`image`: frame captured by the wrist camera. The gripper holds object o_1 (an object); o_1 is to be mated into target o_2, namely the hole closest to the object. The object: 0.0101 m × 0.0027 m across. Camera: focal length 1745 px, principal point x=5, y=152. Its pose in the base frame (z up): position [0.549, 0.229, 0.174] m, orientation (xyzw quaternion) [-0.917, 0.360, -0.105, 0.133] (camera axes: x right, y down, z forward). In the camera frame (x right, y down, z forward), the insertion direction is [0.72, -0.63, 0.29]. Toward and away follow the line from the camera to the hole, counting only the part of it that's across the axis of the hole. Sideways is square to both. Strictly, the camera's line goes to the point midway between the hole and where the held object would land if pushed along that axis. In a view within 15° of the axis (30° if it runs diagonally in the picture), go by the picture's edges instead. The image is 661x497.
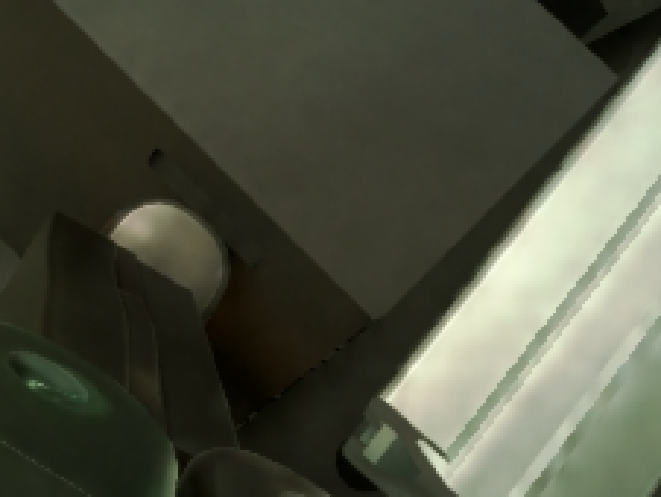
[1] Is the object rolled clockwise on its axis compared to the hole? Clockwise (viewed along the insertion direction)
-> yes
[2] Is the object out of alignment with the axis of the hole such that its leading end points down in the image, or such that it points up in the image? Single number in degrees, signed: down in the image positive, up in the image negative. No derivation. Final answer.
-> -10
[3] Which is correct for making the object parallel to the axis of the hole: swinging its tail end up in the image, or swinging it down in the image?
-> up
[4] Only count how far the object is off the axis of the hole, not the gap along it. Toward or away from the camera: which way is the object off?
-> Toward the camera
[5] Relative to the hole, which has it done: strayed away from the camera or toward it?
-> toward
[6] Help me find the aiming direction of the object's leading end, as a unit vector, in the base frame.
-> [0.98, 0.17, 0.01]
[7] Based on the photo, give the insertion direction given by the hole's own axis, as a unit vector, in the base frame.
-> [1.00, 0.00, 0.00]
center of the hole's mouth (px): x=205, y=208
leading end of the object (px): x=196, y=218
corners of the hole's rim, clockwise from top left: x=156, y=145, x=266, y=256, x=253, y=270, x=146, y=163
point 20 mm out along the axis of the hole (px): x=18, y=383
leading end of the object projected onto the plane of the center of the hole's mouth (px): x=211, y=203
